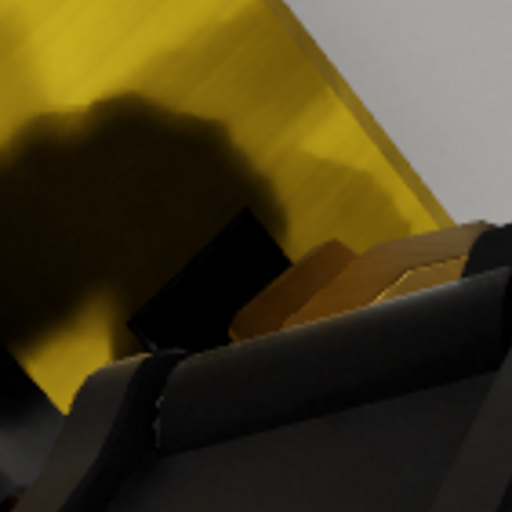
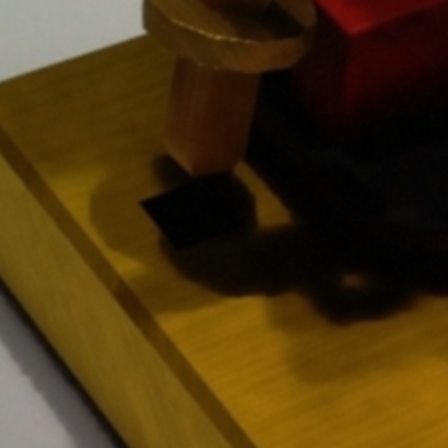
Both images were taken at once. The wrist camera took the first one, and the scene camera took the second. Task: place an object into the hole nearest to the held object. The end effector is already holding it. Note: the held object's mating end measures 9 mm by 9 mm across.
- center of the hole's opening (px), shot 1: (238, 327)
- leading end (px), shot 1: (303, 319)
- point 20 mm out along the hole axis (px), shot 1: (377, 354)
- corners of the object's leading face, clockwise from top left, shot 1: (220, 317), (315, 234), (384, 322), (292, 403)
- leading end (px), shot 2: (200, 162)
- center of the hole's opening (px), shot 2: (191, 213)
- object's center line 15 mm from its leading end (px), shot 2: (217, 72)
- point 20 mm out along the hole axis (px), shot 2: (198, 111)
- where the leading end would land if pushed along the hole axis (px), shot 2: (196, 221)
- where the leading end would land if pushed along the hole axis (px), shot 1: (226, 306)
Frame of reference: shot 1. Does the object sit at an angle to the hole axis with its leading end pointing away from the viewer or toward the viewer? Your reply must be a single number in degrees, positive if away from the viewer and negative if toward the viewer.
2
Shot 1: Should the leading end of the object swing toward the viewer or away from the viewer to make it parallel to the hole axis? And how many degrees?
2° toward
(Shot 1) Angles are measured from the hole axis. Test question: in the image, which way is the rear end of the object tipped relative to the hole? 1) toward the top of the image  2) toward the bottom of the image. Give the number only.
2
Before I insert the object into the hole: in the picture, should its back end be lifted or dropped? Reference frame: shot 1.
Lifted
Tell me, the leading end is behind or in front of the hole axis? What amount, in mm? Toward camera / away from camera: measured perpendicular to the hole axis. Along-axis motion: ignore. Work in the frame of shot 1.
1.2 mm in front
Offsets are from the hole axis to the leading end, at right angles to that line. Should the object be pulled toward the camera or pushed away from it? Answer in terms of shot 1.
pushed
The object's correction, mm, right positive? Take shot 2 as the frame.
-0.7 mm
